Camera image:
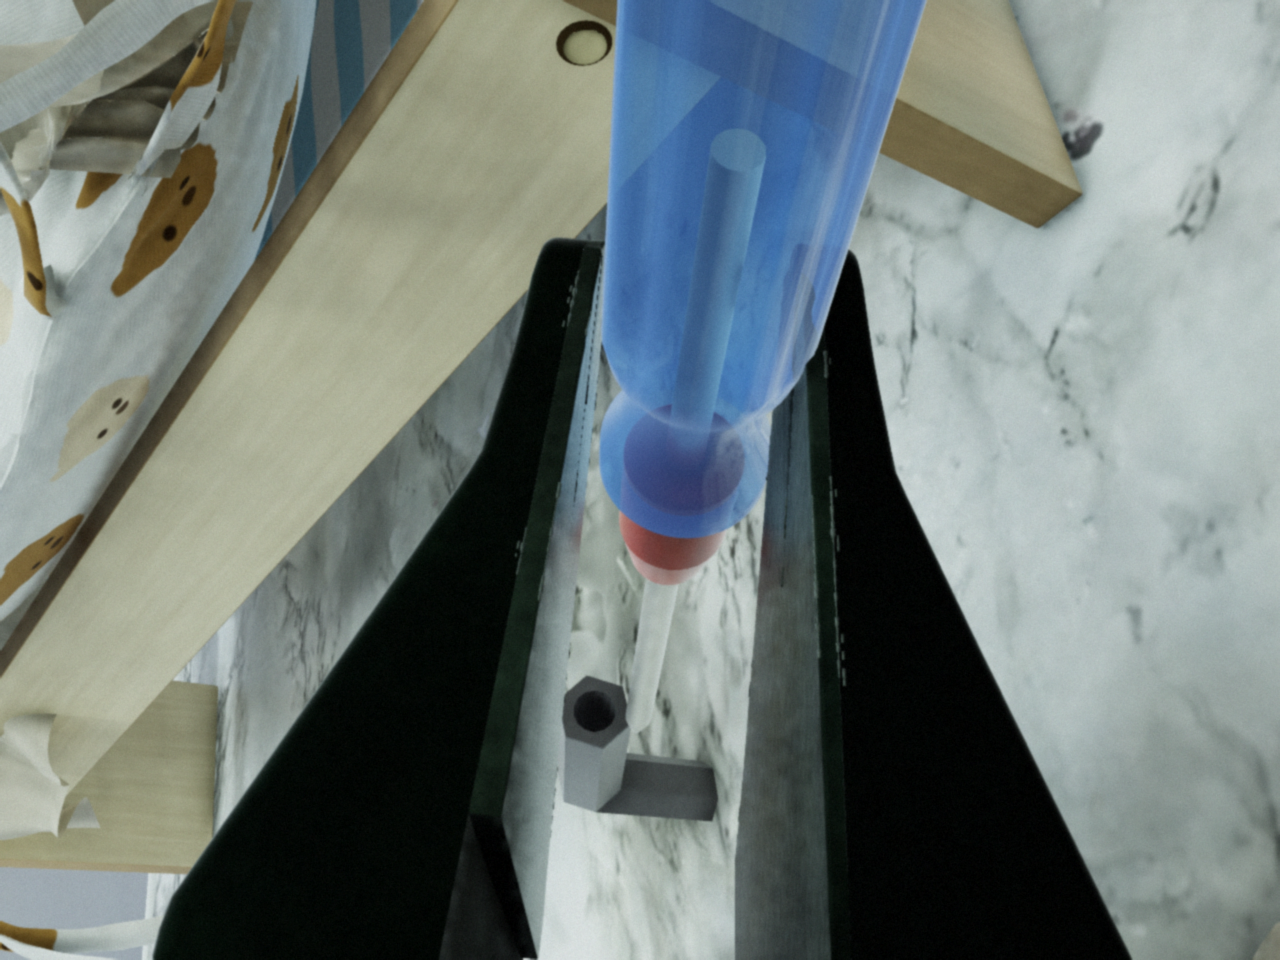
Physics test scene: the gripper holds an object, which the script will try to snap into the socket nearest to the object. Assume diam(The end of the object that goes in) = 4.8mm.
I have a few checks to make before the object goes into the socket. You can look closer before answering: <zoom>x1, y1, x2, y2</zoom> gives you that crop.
<zoom>500, 650, 730, 880</zoom>
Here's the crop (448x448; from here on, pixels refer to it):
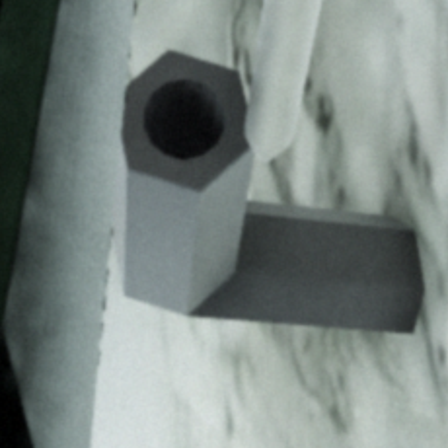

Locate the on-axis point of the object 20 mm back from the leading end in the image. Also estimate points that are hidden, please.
(276, 90)

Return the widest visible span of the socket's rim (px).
83

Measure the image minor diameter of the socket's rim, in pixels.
79

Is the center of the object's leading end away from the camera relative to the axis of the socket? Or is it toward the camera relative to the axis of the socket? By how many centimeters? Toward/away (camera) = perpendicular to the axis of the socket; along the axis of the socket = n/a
0.33 cm toward

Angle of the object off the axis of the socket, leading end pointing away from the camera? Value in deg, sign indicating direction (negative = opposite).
0

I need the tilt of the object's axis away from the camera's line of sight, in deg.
17

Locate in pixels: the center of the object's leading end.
(265, 155)

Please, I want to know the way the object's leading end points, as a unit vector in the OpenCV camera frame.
[-0.05, 0.46, 0.89]

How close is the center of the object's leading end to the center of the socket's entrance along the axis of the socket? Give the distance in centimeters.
0.22 cm

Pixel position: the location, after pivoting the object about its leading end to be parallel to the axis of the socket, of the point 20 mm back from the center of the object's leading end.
(277, 90)

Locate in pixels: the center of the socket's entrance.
(184, 118)

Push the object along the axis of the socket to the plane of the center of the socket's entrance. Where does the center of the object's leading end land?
(263, 162)
